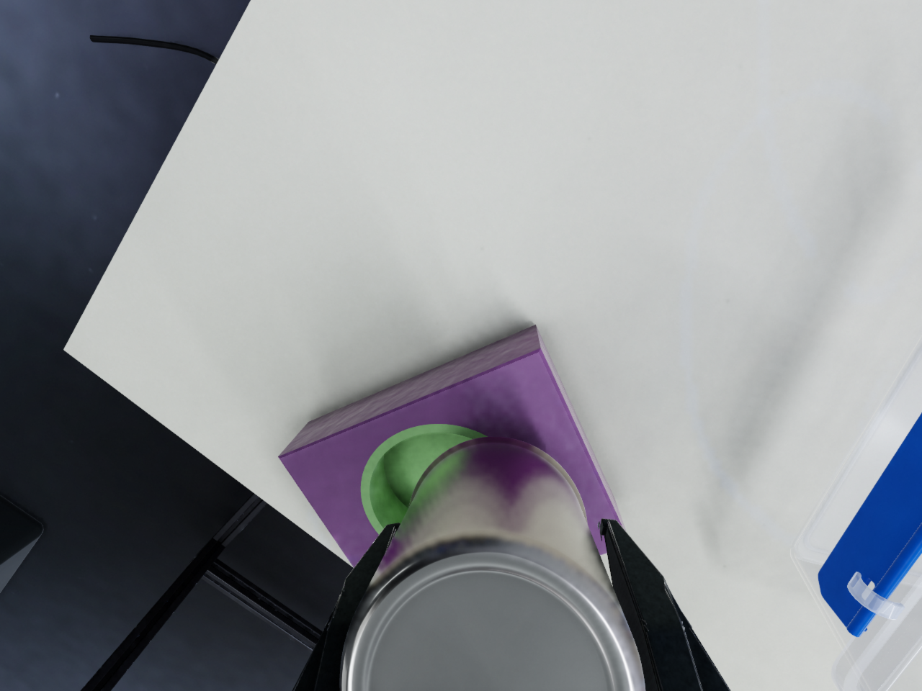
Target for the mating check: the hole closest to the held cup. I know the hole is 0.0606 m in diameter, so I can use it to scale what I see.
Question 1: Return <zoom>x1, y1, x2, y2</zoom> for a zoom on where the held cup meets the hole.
<zoom>200, 171, 720, 691</zoom>
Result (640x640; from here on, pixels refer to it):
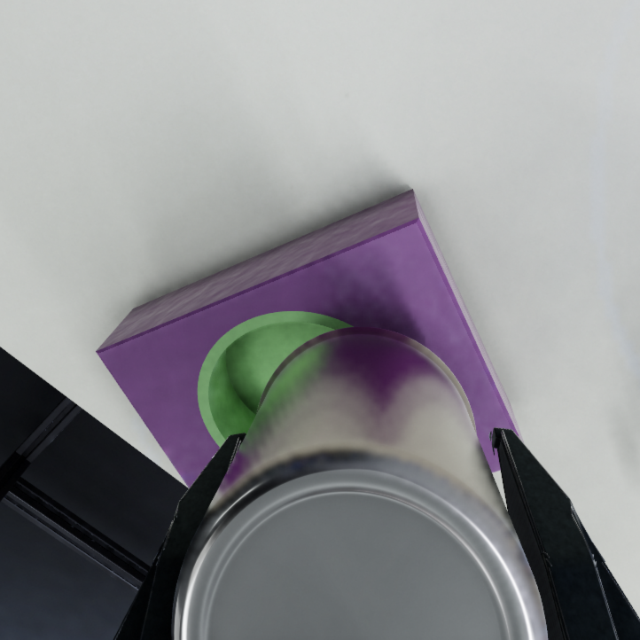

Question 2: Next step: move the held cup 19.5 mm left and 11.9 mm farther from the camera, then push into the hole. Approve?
Not yet. Tilt the held cup's rear end 2 degrees right and 23 degrees farther from the camera, pivoting on its leading end. Then make that move, and guide it straight in.

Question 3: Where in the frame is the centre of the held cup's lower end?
[363, 438]

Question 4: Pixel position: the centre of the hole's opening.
[300, 404]

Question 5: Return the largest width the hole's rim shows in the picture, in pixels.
189

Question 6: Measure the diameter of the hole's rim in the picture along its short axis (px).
154

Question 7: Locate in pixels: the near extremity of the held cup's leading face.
[378, 327]

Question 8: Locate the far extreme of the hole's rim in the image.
[292, 477]

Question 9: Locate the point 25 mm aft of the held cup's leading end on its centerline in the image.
[361, 476]

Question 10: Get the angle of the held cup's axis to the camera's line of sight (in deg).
18

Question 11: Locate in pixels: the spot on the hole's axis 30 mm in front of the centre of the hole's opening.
[285, 478]

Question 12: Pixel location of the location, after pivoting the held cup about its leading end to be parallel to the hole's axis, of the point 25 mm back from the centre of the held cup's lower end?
[360, 518]

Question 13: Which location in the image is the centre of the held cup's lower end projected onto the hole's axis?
[288, 462]
